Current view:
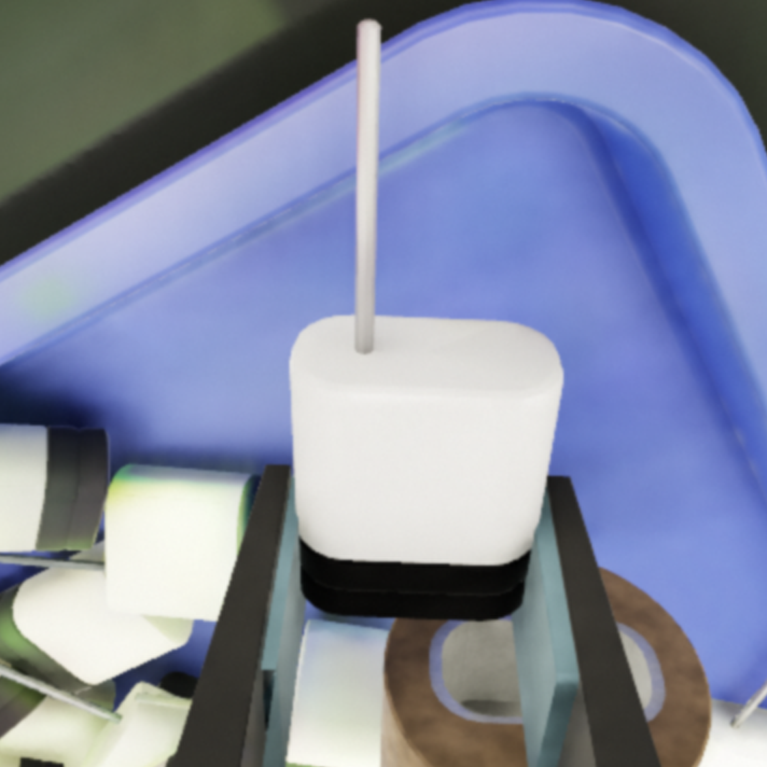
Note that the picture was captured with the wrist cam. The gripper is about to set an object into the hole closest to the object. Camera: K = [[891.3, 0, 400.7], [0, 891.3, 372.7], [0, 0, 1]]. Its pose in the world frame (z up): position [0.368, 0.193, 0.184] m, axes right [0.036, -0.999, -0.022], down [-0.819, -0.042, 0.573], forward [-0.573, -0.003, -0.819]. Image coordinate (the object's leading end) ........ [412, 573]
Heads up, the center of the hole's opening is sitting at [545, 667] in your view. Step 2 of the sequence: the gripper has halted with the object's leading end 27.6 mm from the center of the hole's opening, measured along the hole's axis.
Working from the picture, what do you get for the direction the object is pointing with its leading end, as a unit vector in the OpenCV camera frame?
[-0.04, 0.82, 0.57]
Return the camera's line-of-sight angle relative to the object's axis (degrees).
43
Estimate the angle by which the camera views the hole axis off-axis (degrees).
38
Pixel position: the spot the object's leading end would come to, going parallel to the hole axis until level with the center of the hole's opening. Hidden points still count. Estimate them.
[406, 672]
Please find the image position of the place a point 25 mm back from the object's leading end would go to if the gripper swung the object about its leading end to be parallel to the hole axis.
[419, 464]
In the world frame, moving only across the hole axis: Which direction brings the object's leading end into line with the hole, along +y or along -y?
-y
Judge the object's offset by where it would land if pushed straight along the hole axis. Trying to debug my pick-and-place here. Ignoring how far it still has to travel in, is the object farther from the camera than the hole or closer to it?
Closer
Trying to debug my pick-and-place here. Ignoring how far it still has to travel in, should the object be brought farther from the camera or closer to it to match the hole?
Farther
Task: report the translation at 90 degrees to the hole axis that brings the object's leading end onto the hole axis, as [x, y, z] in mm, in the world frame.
[0.0, -27.0, -2.4]
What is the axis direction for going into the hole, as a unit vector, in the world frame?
[-1.00, 0.00, 0.00]
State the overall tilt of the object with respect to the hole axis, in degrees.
0
